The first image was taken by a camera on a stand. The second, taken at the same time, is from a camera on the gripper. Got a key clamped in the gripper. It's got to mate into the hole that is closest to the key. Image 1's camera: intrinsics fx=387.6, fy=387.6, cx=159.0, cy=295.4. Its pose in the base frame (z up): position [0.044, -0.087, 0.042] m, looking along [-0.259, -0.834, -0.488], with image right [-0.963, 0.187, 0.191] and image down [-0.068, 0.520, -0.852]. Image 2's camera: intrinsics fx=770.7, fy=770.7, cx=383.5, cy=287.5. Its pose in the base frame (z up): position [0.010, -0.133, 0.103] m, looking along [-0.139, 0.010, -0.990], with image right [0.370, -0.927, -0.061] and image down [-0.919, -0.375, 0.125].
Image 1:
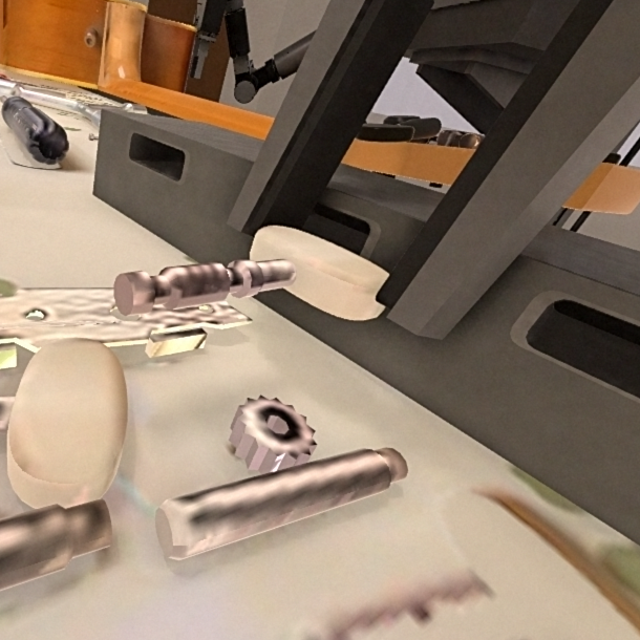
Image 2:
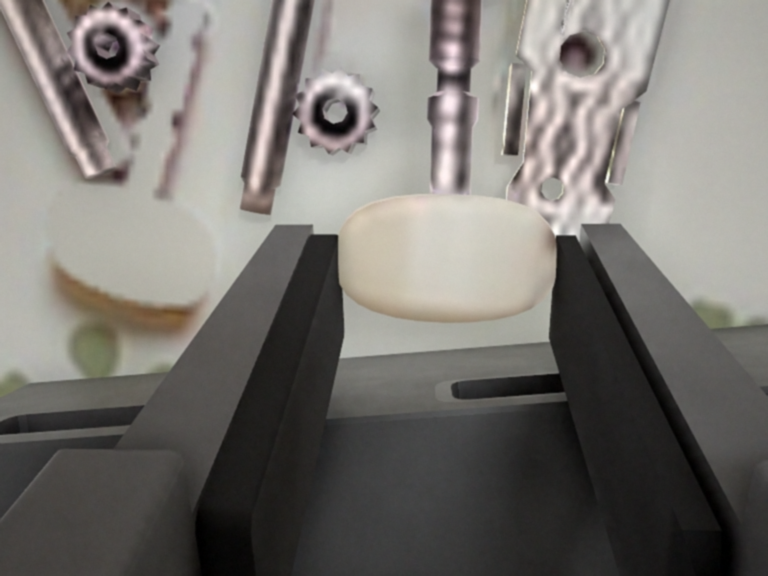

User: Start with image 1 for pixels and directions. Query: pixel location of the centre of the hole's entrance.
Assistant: [305, 220]
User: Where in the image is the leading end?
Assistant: [339, 264]
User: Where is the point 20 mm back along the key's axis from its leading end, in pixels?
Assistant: [257, 275]
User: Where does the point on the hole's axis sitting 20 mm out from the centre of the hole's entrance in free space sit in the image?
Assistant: [241, 226]
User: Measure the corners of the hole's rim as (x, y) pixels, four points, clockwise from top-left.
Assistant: [263, 181], [374, 224], [355, 265], [252, 216]
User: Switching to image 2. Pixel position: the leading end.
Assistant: [443, 320]
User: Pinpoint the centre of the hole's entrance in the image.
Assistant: [570, 381]
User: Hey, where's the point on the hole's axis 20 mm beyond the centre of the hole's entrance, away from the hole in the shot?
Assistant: [558, 190]
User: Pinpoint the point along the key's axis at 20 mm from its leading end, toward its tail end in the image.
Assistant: [449, 132]
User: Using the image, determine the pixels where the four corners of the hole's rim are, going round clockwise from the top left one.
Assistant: [450, 381], [678, 363], [705, 381], [452, 400]
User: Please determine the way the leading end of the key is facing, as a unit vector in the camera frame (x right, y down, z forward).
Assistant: [-0.02, 0.99, 0.12]
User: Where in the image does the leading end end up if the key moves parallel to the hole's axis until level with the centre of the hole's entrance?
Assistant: [449, 384]
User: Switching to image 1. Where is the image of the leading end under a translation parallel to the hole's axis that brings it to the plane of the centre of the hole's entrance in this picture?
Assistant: [358, 259]
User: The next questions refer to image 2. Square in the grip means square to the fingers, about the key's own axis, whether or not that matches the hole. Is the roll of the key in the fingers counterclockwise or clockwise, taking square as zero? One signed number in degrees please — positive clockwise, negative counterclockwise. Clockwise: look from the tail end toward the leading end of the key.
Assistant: -1.6
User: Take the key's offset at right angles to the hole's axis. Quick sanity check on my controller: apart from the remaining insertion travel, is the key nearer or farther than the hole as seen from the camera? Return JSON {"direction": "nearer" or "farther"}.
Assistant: {"direction": "farther"}
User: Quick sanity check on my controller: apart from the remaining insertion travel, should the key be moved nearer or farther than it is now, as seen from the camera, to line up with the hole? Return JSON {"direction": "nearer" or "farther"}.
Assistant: {"direction": "nearer"}
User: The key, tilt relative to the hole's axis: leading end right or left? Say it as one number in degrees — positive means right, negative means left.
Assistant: -6.2
